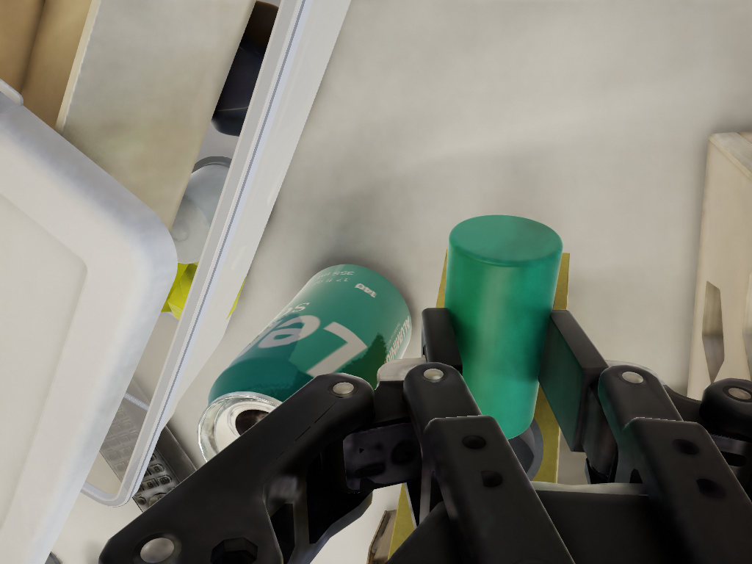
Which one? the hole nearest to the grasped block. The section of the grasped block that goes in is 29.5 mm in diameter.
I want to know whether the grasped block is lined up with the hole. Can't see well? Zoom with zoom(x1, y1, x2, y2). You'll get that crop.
zoom(270, 154, 680, 564)
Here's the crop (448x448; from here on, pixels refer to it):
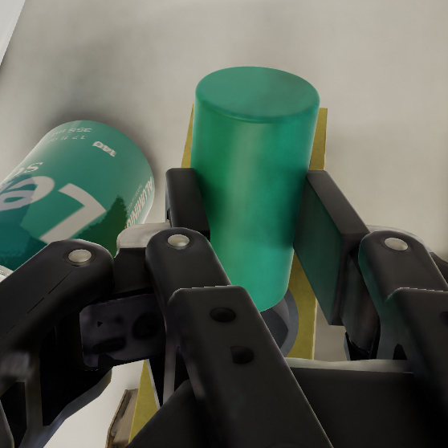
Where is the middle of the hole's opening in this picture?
x=238, y=317
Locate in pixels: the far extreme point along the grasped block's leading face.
x=220, y=244
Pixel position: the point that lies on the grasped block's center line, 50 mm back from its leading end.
x=252, y=124
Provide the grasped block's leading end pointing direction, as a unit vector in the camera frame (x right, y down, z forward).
[0.01, 0.86, 0.51]
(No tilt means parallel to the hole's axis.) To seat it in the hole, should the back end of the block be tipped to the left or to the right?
left
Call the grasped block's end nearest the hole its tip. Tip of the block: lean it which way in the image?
Right
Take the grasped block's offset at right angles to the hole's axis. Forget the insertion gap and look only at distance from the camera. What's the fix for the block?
Move it toward the camera.
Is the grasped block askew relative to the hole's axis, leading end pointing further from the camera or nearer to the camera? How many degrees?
nearer, 24°
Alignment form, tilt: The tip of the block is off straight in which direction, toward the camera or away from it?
The tip is off straight by 24° toward the camera.
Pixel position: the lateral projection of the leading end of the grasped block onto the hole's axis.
x=232, y=295
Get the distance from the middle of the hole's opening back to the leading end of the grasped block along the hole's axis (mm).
18.5 mm
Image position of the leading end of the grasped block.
x=234, y=277
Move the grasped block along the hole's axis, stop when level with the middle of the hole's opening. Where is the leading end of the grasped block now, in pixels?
x=240, y=300
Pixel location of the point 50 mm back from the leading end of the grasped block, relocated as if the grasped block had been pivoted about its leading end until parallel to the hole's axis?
x=214, y=194
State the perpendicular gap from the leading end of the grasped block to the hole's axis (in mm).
5.4 mm
